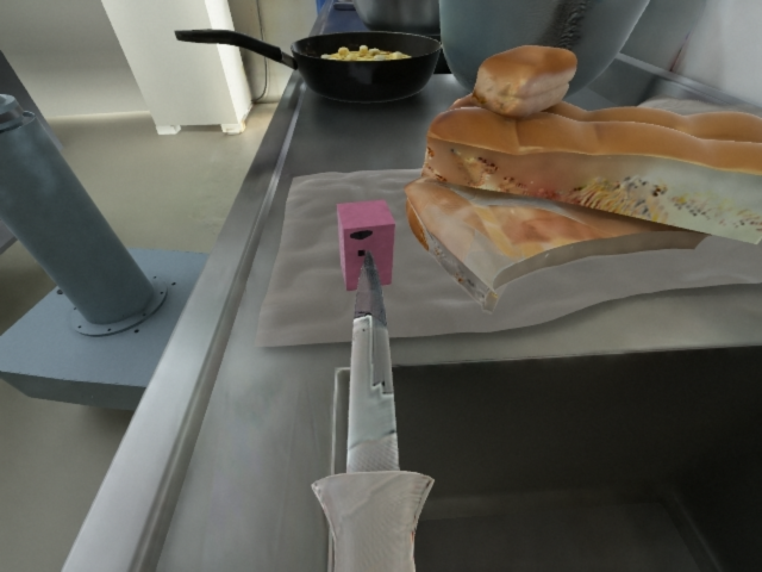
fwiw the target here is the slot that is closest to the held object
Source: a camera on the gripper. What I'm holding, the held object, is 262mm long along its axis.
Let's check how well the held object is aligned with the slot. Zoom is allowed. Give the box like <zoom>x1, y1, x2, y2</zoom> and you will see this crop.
<zoom>290, 200, 410, 320</zoom>
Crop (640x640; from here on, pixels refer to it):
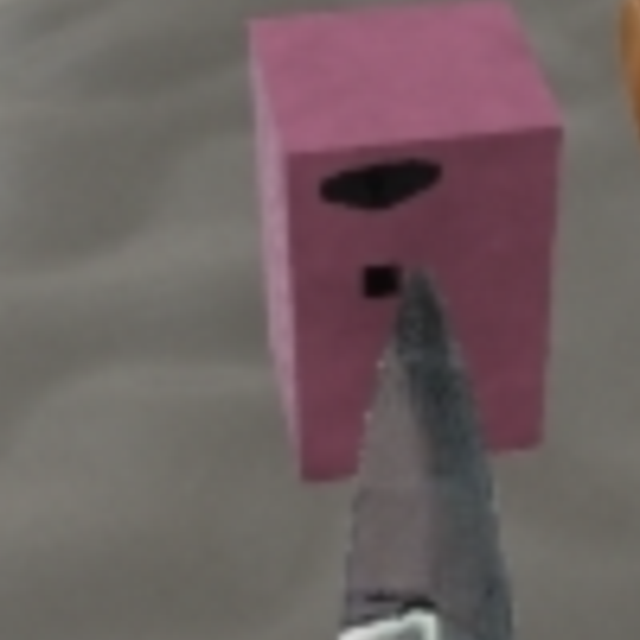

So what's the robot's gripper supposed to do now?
Tilt the held object's rear end 10° right and 6° away from the camera, pivoting on its leading end. Move the held object 2 mm left. Then slide it straight in.
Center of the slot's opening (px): (380, 187)
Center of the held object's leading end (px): (421, 273)
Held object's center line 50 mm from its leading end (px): (426, 550)
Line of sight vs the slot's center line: 37°
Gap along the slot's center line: 18 mm
